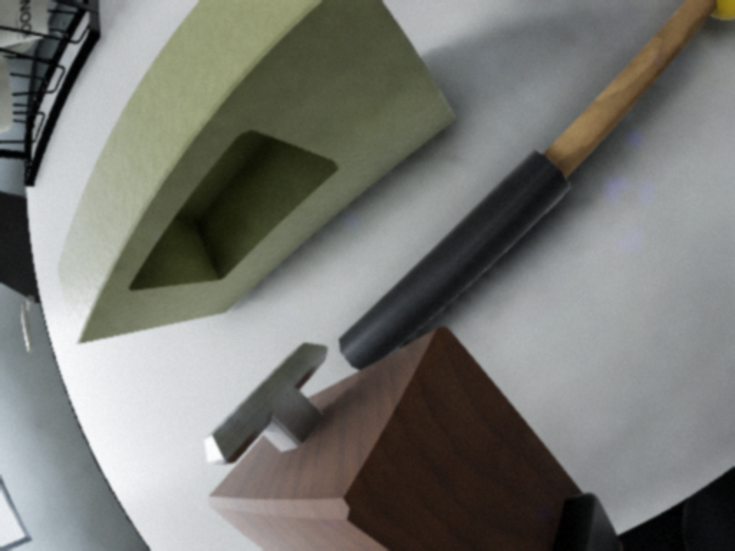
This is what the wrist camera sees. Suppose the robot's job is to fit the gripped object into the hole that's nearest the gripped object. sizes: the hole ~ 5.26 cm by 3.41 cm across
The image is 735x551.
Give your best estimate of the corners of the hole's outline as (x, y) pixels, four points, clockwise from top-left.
[245, 127], [343, 165], [222, 279], [126, 291]

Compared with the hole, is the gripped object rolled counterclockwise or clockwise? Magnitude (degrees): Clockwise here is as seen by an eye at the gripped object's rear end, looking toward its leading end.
14° counterclockwise

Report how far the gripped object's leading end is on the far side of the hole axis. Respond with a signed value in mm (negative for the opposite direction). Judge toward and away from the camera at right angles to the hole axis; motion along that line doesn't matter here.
-16.6

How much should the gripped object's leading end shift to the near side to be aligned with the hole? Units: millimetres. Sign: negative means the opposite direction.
-16.6

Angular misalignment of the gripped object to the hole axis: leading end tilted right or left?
Left

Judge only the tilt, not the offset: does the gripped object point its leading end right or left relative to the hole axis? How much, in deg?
13° left

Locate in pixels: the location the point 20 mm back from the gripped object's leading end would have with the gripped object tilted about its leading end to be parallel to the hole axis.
[321, 489]

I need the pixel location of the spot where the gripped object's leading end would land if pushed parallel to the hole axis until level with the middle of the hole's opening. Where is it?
[174, 209]

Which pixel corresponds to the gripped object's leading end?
[257, 387]

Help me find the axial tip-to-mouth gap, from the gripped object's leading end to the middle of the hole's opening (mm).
36.6

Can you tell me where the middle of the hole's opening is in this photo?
[228, 226]

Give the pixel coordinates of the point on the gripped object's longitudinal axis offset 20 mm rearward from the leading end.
[340, 468]

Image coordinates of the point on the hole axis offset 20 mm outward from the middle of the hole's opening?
[265, 299]

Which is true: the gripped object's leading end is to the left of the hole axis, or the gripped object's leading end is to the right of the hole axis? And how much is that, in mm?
9.3 mm left

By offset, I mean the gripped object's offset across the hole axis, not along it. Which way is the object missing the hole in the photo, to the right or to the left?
It's missing it to the left.

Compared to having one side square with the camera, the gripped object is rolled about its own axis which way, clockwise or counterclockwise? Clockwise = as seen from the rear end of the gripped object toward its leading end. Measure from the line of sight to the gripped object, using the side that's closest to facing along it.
Clockwise

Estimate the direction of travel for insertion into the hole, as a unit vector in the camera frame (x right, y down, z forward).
[-0.52, -0.84, 0.17]

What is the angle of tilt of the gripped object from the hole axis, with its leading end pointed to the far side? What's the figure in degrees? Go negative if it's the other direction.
-8

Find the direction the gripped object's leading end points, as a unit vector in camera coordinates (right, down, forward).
[-0.66, -0.75, -0.05]
